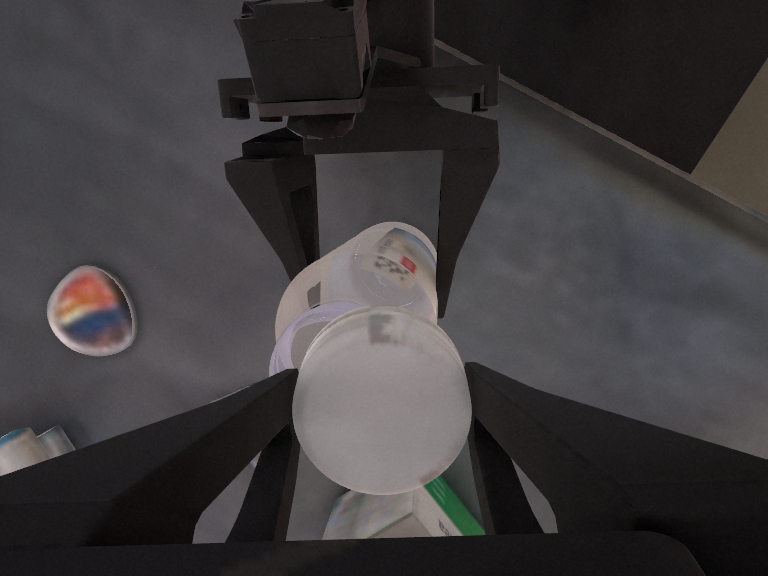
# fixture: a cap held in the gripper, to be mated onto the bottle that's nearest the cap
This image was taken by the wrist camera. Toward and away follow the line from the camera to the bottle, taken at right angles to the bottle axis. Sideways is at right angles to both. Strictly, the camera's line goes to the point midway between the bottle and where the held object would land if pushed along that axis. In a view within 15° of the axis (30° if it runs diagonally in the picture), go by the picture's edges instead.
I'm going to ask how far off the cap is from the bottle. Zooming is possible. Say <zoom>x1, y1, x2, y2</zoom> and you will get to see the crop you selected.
<zoom>160, 126, 610, 576</zoom>
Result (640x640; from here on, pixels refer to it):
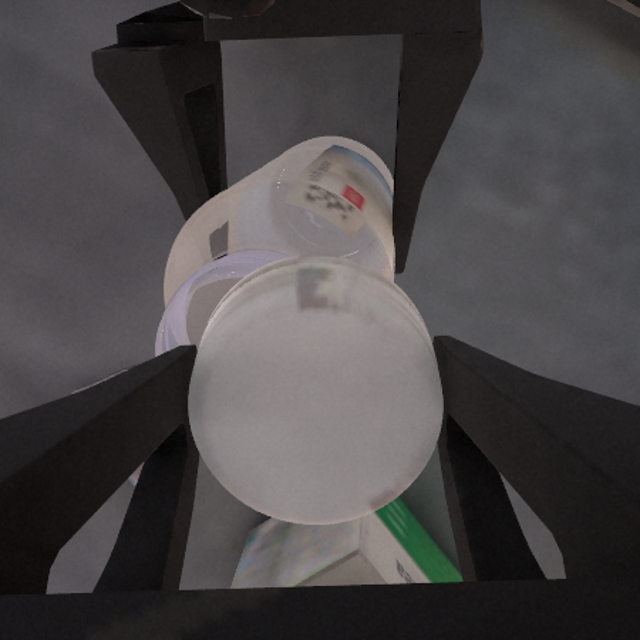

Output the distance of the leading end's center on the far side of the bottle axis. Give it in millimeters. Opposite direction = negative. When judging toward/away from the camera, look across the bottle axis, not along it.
-7.4

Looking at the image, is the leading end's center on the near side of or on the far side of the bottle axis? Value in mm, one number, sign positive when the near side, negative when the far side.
7.4

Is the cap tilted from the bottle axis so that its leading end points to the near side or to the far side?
Far side

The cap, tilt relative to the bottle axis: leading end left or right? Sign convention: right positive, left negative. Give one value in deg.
-5

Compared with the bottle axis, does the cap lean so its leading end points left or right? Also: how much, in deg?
Left, 5°
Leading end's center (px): [316, 365]
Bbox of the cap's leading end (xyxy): [201, 252, 431, 470]
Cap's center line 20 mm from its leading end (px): [315, 414]
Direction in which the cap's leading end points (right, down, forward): [0.01, -0.20, 0.98]
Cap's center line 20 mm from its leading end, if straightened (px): [301, 415]
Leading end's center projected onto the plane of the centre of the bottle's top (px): [320, 353]
